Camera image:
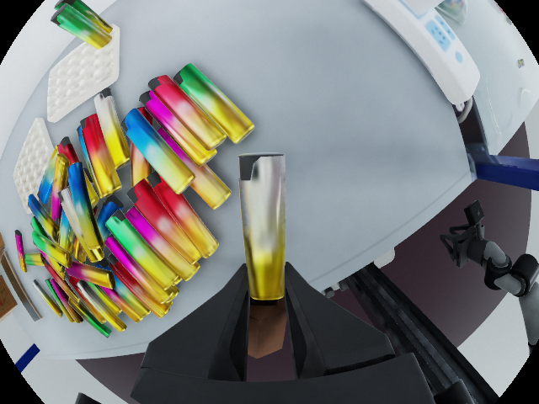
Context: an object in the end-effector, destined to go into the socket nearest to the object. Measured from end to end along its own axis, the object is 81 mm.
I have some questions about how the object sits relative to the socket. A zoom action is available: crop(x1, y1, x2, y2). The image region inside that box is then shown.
crop(160, 140, 350, 330)
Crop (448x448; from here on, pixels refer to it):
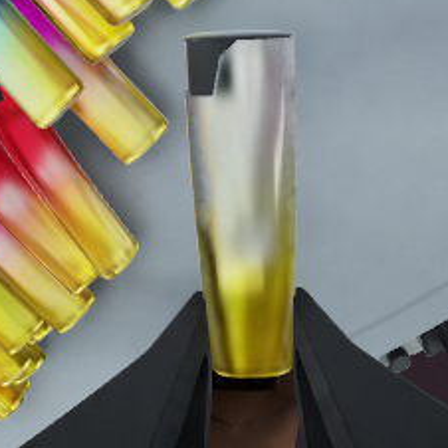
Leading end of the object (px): (252, 366)
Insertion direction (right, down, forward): [-0.07, 0.98, 0.20]
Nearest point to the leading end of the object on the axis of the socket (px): (234, 366)
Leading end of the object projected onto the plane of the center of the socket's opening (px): (252, 376)
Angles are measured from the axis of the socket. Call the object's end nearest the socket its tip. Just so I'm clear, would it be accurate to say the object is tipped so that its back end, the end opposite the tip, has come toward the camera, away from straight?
Yes
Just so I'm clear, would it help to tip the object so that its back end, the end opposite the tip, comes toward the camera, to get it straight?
No
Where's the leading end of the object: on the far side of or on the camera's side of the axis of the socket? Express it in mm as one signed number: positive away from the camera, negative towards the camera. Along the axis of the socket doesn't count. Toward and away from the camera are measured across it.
0.4
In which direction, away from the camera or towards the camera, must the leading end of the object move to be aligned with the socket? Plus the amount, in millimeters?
Towards, 0.4 mm
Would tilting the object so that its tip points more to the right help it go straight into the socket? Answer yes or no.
no
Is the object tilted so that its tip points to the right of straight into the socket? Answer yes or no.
yes
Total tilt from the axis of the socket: 9°
